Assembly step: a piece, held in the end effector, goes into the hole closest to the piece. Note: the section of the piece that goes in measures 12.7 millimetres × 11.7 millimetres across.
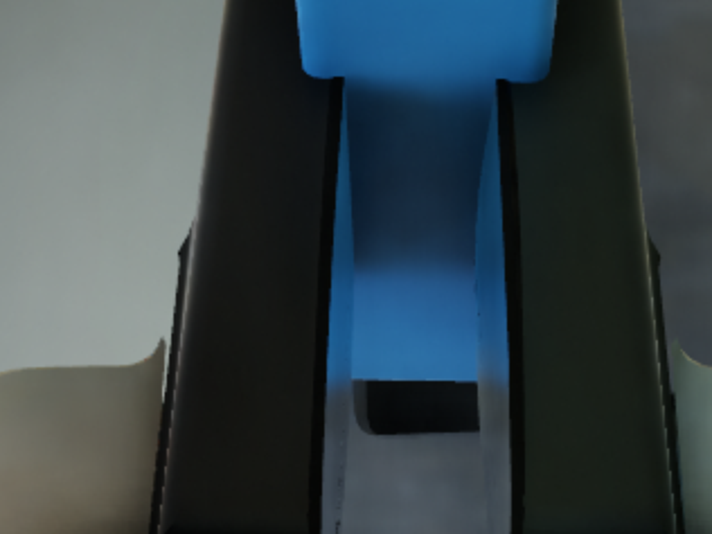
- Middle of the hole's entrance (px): (462, 324)
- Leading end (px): (423, 309)
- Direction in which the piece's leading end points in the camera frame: [0.00, 0.60, 0.80]
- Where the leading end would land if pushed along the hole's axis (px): (427, 322)
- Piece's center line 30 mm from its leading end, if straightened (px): (413, 268)

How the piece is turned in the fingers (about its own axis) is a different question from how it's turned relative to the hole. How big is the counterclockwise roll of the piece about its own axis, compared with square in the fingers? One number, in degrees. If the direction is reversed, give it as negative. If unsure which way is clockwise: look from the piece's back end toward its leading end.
0

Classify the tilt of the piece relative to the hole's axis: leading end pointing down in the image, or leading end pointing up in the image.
Down

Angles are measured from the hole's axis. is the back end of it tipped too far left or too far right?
right

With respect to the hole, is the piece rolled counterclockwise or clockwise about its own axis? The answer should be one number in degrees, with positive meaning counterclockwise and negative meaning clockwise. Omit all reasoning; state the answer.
-3

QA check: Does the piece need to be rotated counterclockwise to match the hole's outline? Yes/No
Yes
